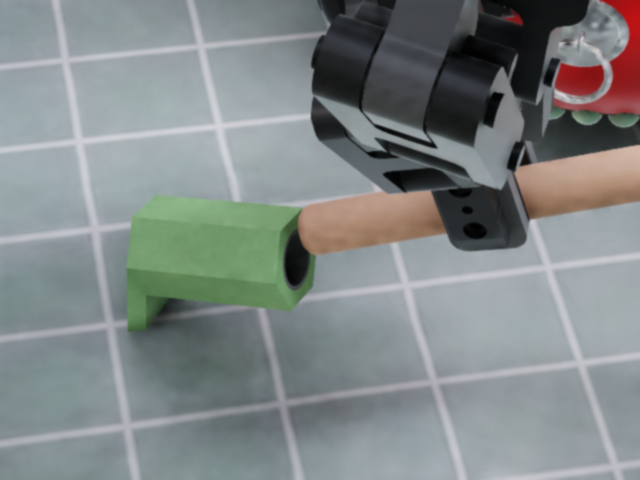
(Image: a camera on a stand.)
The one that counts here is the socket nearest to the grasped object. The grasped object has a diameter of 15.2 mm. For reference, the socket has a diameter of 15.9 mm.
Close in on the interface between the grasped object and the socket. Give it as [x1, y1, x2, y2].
[220, 110, 490, 380]
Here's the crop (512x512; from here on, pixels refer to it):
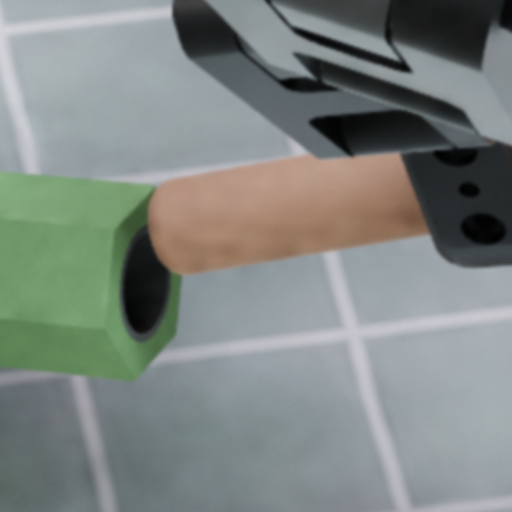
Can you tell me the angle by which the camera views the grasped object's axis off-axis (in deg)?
64°
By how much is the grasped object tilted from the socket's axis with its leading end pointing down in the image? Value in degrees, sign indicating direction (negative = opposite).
+14
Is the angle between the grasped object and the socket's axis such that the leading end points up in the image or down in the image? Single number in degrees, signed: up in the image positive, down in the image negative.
-14
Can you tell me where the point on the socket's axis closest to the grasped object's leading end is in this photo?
(172, 285)
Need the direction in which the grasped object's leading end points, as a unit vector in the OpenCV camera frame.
[-0.89, 0.15, 0.43]
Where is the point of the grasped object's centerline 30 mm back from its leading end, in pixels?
(338, 199)
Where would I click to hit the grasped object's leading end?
(162, 229)
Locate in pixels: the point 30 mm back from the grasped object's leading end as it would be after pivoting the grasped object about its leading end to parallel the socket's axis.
(341, 246)
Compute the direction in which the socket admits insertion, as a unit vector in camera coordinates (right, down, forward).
[-0.90, -0.08, 0.42]
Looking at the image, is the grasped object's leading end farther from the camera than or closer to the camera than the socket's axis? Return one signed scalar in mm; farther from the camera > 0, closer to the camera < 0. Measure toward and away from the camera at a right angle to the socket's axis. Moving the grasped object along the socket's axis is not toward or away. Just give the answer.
-5.5
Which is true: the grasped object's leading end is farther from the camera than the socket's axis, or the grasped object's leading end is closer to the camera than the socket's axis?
closer
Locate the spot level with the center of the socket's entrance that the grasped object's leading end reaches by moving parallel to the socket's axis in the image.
(135, 227)
